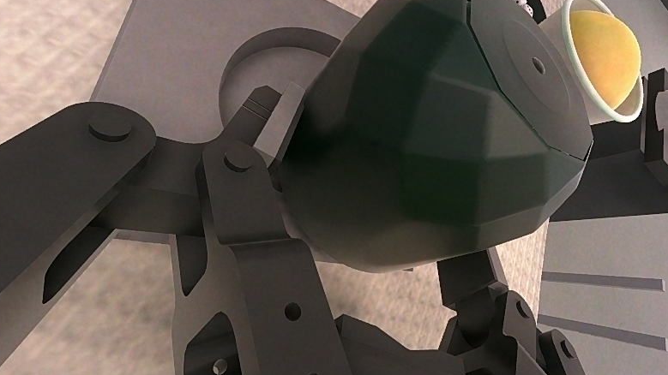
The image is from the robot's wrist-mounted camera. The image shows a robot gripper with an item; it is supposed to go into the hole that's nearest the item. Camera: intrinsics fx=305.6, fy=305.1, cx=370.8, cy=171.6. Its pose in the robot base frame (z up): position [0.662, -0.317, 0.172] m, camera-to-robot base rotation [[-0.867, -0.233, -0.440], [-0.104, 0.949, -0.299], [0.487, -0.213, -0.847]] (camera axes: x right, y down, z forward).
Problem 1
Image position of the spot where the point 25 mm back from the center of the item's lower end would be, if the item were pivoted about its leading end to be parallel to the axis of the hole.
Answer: (412,154)
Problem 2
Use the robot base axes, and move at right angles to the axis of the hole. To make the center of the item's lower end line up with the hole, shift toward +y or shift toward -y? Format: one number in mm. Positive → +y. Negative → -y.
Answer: -24.8
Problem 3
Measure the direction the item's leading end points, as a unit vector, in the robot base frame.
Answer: [0.06, 0.17, -0.98]
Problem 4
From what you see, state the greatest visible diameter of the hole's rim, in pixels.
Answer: 192
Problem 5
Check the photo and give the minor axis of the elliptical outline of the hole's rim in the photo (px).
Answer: 160
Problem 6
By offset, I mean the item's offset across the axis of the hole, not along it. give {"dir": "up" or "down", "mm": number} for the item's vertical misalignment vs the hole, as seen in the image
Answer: {"dir": "down", "mm": 27.1}
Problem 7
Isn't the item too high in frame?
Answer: No
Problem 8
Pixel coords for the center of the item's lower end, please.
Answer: (373,171)
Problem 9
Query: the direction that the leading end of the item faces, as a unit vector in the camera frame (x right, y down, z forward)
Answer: [-0.55, 0.36, 0.75]
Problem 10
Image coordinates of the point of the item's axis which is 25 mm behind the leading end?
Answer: (416,143)
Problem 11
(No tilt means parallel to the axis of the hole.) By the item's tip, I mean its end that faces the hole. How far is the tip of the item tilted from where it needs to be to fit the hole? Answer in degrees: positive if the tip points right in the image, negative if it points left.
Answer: -5°
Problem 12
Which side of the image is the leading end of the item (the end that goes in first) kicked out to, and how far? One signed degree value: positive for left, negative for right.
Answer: 5°
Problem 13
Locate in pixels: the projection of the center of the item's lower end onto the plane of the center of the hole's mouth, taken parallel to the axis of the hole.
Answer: (357,178)
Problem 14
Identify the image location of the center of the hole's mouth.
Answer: (320,111)
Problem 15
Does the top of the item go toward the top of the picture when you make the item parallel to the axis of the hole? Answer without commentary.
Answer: No
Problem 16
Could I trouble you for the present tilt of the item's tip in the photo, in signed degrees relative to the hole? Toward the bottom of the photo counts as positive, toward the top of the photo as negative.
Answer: +10°
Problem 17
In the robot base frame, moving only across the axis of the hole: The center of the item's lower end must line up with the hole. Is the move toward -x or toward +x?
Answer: +x
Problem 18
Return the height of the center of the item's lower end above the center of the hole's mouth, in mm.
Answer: 13.8
